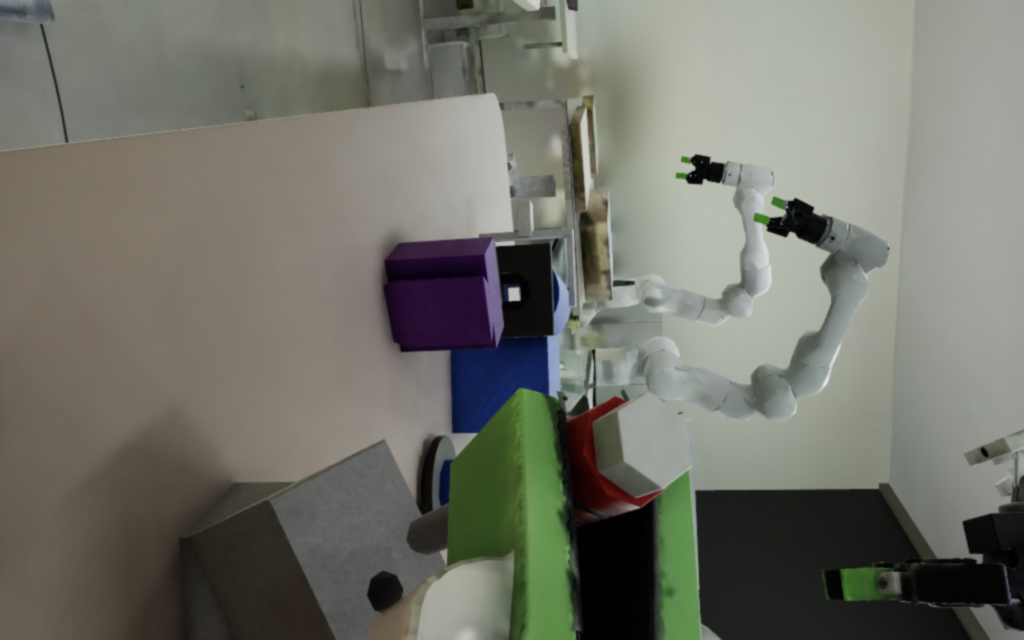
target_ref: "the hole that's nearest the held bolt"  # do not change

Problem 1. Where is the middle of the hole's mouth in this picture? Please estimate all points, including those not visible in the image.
(385, 592)

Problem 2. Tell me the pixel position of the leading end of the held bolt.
(416, 538)

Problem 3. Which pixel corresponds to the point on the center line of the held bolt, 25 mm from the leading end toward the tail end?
(465, 518)

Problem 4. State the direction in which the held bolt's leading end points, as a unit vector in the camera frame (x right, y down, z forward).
[-0.48, 0.39, 0.79]

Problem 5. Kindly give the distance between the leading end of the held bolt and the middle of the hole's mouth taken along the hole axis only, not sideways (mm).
18

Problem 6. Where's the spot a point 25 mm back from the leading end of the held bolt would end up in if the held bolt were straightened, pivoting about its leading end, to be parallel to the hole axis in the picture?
(485, 518)

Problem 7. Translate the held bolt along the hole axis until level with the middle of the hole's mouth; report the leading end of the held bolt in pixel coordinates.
(375, 551)

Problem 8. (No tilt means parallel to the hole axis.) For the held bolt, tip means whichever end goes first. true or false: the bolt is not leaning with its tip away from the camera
false

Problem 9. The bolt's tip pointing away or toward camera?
away

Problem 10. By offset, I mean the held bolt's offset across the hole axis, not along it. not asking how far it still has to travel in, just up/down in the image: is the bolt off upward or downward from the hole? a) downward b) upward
b

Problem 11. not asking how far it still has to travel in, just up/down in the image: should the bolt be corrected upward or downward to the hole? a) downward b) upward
a

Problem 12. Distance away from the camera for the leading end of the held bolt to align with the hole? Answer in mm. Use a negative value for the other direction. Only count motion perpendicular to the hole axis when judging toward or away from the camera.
1
